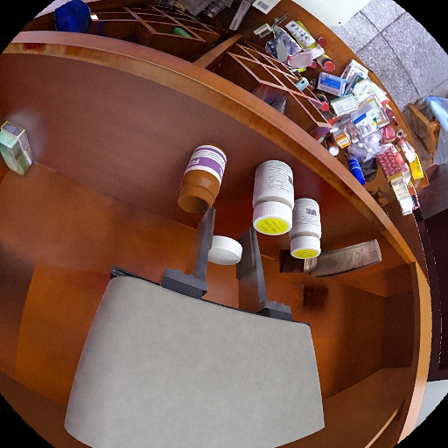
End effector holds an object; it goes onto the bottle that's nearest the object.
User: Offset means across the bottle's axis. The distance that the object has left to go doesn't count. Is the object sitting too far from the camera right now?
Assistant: Yes
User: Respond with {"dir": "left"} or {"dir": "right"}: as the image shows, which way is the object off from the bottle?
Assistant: {"dir": "right"}
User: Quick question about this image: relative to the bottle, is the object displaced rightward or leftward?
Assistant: It's displaced rightward.
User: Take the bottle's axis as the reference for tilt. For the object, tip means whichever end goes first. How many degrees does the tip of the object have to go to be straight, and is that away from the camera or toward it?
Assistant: 6°, toward the camera
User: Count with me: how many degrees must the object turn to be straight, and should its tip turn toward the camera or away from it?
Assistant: 6 degrees, toward the camera.
